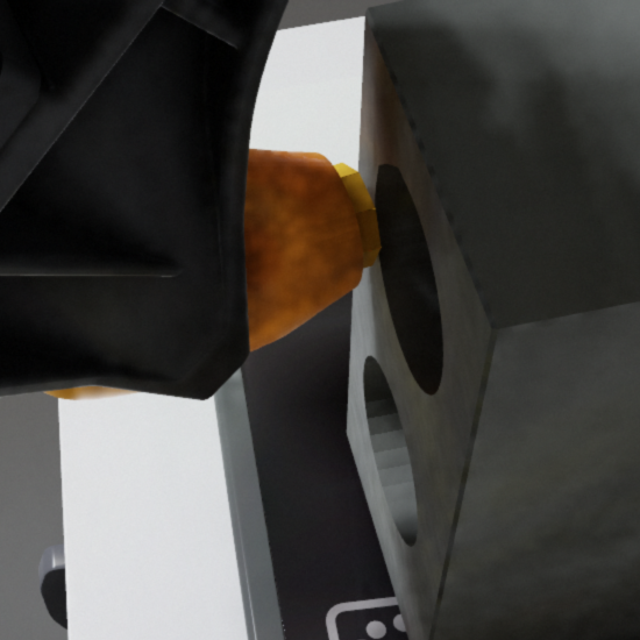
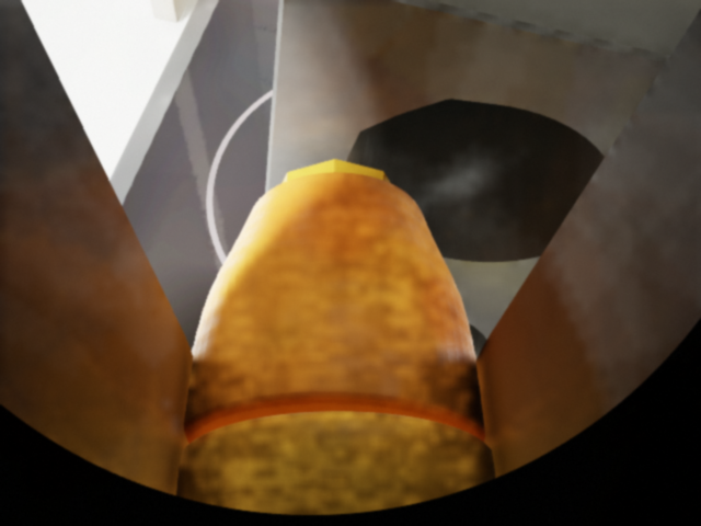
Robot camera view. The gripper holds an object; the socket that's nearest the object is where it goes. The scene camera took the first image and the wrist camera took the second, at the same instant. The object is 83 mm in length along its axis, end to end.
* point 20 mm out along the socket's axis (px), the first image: (285,301)
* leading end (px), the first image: (358,213)
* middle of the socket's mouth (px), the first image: (406,277)
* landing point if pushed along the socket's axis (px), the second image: (339,184)
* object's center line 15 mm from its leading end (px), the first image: (277,236)

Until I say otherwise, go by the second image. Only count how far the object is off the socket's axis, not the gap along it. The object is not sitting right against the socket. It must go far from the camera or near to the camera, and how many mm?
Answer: Near to the camera, by 2.9 mm.

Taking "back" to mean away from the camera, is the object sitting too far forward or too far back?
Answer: too far back
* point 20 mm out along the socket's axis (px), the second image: (461,316)

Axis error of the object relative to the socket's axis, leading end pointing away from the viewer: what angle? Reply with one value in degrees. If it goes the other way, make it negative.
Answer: 3
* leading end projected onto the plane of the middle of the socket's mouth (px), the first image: (373,210)
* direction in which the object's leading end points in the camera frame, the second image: [0.01, -0.85, 0.53]
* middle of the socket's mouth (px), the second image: (473,192)
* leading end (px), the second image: (336,199)

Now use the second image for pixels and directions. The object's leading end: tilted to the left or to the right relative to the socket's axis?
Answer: left

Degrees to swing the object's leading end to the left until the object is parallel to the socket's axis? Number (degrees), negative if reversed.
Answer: -9
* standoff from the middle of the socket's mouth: 2.7 mm
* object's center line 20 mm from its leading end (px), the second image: (334,320)
